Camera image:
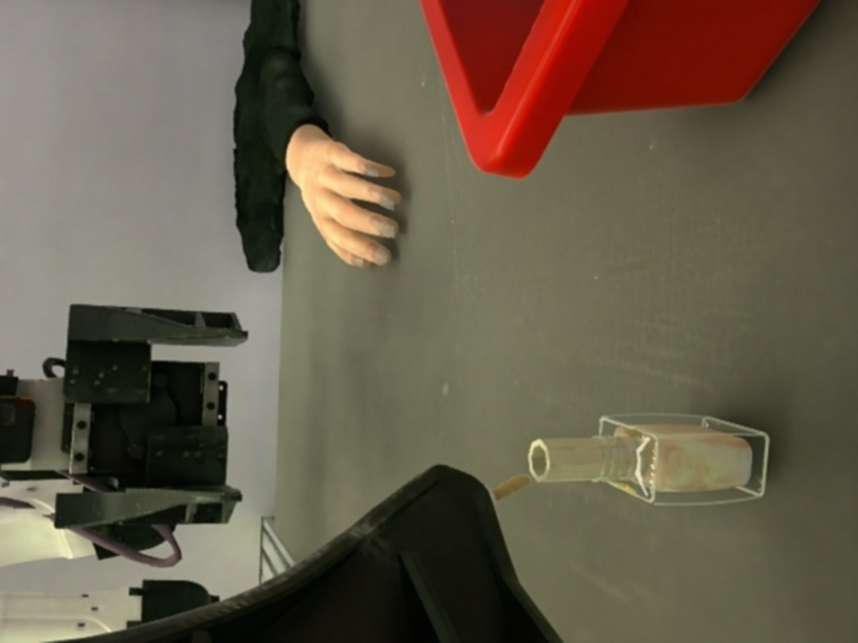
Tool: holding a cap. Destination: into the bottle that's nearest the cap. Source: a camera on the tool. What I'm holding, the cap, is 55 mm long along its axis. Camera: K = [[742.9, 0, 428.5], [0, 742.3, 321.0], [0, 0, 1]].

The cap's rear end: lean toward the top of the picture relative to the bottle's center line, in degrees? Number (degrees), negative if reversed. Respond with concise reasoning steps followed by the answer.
Leading end at (526, 478)
10 mm back along its center line: (507, 488)
If it were straight, that would be at (491, 479)
The difference has a component of 9.1 px toward the bottom of the picture
At about 4.07 px/mm, that's 9.1 / 4.07 = 2.2 mm
Its rear end leans asin(2.2 / 10) = 13° that way, so its leading end points toward the top of the picture
Answer: -13
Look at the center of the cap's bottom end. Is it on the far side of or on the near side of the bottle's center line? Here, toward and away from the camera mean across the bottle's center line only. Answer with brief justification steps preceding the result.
Leading end at (526, 478), bottle at (538, 460)
Gap along the axis ≈ 2.5 mm
Pushed straight in, it lands at (535, 477)
Its miss has a component of 4.6 px to the far side
Scale that way ≈ 1.87 px/mm
Offset = 4.6 / 1.87 = 2.5 mm
Answer: far side
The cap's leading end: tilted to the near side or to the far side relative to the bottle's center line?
far side
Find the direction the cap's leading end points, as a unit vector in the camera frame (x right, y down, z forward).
[0.58, -0.09, 0.81]
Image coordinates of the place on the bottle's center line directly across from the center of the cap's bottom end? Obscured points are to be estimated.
(530, 461)
